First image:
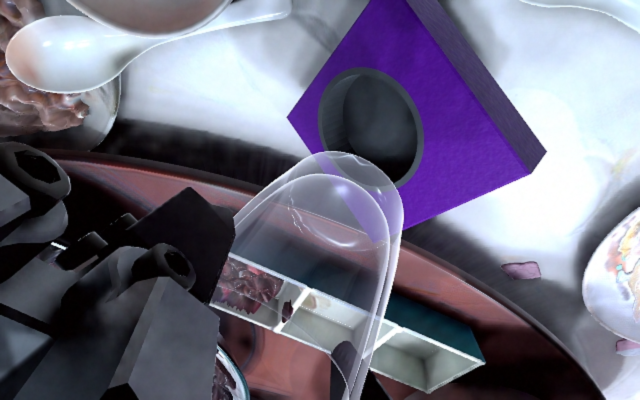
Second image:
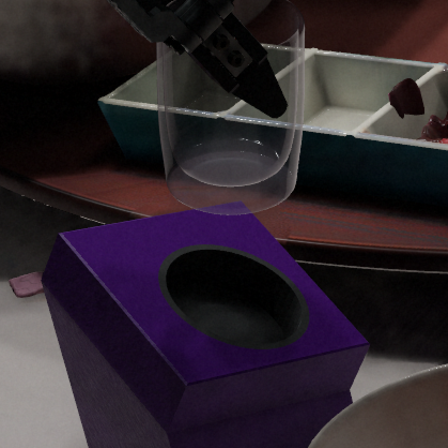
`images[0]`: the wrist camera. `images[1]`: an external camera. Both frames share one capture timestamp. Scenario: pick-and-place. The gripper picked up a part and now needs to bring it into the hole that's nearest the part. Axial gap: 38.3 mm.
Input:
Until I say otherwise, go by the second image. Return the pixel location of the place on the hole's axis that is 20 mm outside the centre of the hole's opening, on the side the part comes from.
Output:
(251, 255)

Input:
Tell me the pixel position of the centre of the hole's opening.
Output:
(234, 295)

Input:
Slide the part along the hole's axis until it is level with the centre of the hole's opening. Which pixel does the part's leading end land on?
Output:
(199, 260)

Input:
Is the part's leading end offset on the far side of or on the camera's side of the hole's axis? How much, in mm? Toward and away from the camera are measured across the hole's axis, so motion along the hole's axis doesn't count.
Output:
13 mm to the far side

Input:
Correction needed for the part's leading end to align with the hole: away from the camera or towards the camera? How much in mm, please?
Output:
13 mm towards

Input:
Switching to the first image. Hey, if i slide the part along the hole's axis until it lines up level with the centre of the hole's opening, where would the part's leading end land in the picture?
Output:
(392, 170)

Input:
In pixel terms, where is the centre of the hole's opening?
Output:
(364, 134)

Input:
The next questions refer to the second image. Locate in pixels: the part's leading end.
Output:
(231, 182)

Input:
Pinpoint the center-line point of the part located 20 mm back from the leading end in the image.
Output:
(231, 136)

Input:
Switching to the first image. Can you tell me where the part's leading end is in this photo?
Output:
(342, 205)

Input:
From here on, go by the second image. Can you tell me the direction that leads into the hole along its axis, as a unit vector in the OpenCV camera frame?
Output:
[-0.33, 0.78, 0.54]

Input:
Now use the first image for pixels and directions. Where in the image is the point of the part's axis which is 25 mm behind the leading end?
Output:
(318, 245)

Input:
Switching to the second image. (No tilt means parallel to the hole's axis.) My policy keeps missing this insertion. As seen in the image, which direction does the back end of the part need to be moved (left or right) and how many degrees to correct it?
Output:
Right, 19 degrees

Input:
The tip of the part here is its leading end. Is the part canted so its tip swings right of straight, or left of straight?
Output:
Right

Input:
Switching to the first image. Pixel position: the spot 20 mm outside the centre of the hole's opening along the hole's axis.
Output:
(338, 148)

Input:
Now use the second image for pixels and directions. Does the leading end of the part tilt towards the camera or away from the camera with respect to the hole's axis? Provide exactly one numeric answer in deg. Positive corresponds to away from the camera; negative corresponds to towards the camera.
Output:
-1

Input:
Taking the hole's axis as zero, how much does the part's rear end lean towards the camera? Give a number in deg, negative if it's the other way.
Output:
-1
